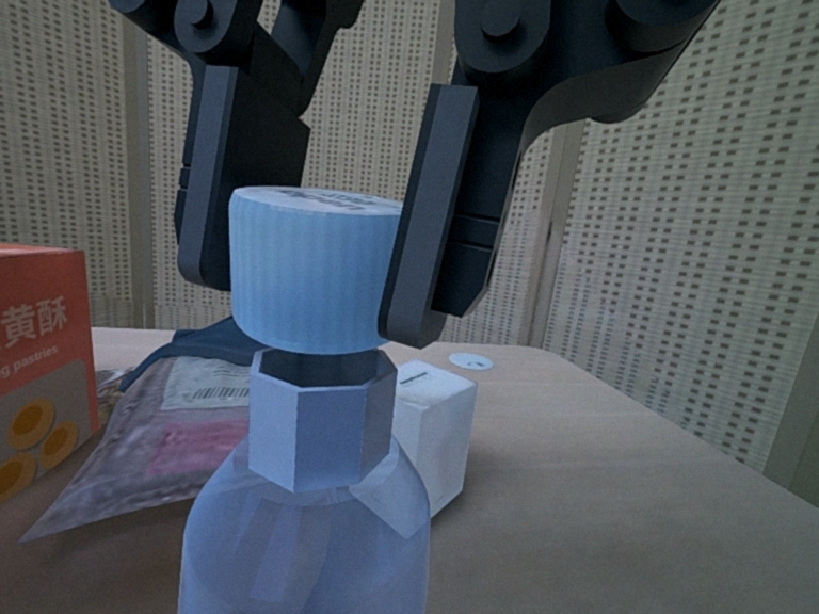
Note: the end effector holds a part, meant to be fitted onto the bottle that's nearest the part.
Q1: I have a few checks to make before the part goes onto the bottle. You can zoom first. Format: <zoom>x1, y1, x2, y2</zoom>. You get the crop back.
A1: <zoom>180, 140, 530, 490</zoom>
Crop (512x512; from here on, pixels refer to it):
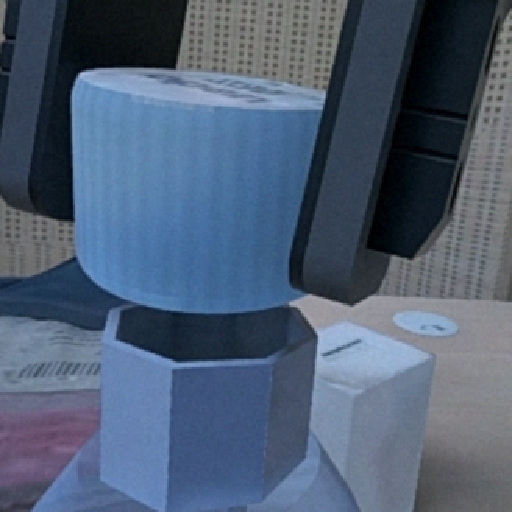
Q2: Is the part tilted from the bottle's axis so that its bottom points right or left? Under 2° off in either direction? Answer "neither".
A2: neither
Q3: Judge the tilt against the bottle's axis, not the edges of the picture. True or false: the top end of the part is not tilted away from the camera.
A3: True
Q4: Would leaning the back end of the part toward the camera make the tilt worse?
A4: Yes
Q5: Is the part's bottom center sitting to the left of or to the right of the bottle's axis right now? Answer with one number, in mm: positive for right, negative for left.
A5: -0.3
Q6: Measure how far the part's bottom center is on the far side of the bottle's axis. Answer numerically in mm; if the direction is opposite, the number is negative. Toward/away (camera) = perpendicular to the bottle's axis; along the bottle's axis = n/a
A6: 3.6
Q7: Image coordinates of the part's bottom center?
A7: (214, 252)
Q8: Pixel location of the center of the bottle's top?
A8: (212, 322)
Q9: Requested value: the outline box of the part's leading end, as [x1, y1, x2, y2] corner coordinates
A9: [78, 210, 336, 316]
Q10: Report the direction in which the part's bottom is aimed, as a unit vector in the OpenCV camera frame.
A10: [-0.12, 0.92, 0.38]
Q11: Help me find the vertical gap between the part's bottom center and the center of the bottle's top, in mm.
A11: 8.9 mm
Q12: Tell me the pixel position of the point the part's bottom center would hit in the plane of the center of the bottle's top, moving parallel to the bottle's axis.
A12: (210, 313)
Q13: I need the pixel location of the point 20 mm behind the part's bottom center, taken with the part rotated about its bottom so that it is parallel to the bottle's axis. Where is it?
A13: (222, 103)
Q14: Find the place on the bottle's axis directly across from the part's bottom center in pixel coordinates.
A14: (216, 259)
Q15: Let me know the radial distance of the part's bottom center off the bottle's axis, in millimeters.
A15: 3.6 mm
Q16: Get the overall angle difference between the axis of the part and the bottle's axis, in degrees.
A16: 10.5°
